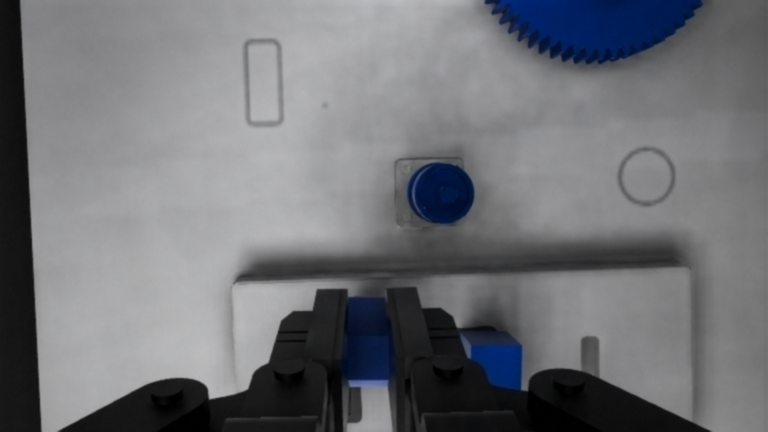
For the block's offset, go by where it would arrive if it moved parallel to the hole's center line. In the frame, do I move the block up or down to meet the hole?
down
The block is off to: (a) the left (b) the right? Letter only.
b
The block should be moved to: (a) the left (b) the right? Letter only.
a
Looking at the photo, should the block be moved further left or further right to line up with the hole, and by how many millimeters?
Further left, 7.7 mm
